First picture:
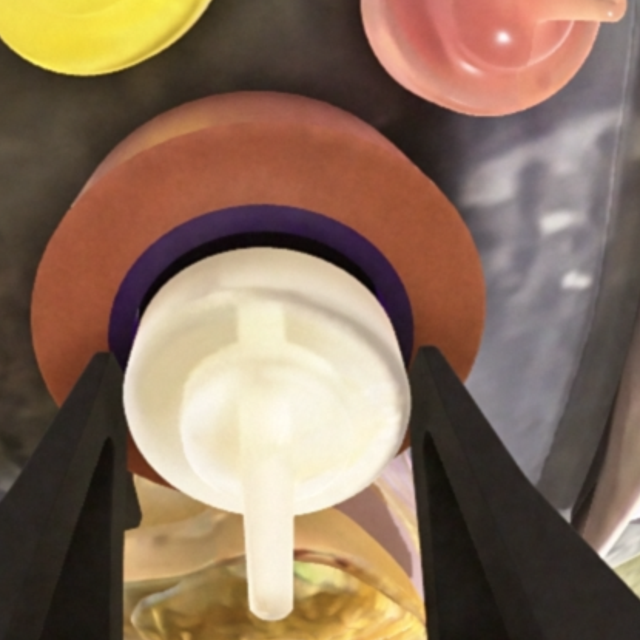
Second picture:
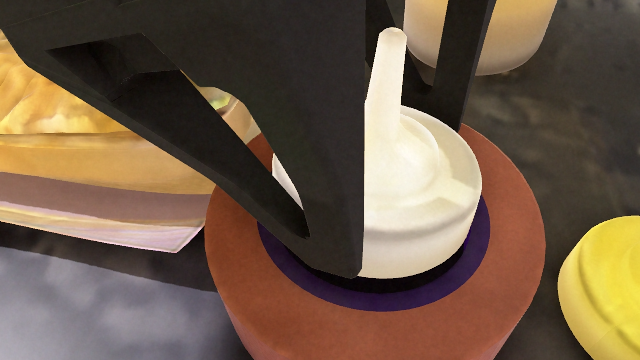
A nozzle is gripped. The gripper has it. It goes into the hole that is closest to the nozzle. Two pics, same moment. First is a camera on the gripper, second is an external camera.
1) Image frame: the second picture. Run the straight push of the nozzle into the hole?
No. Swing the nozzle's rear end 3 degrees to the left and 3 degrees toward the viewer, pivoting on its leading end. Then guide it straight in.
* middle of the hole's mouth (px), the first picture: (264, 358)
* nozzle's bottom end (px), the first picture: (266, 370)
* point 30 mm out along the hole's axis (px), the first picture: (277, 465)
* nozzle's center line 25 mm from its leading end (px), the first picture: (267, 460)
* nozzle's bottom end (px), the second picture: (370, 200)
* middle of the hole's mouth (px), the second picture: (370, 208)
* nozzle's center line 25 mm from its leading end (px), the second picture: (379, 136)
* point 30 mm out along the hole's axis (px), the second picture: (374, 136)
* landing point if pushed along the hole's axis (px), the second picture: (369, 208)
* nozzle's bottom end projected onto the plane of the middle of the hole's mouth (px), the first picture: (265, 358)
